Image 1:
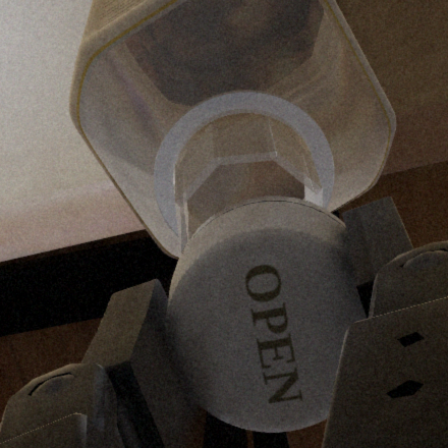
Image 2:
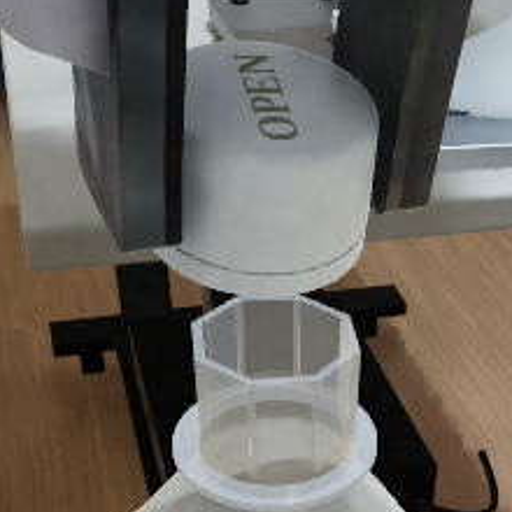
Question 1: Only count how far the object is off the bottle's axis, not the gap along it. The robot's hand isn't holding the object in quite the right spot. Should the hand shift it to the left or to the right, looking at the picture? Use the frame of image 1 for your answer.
It should shift it to the left.

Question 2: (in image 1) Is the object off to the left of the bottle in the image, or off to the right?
It's off to the right.

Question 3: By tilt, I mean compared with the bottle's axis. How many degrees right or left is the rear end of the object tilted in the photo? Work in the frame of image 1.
3° left.

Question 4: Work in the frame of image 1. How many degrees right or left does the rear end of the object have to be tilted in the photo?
3° right.

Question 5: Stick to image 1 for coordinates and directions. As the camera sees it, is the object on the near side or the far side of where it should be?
the far side

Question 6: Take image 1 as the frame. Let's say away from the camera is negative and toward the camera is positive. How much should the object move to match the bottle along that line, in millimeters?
+5 mm

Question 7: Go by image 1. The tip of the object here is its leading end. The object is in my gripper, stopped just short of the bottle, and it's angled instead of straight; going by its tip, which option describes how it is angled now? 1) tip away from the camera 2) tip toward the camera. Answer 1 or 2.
1

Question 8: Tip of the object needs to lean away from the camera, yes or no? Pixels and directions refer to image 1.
No
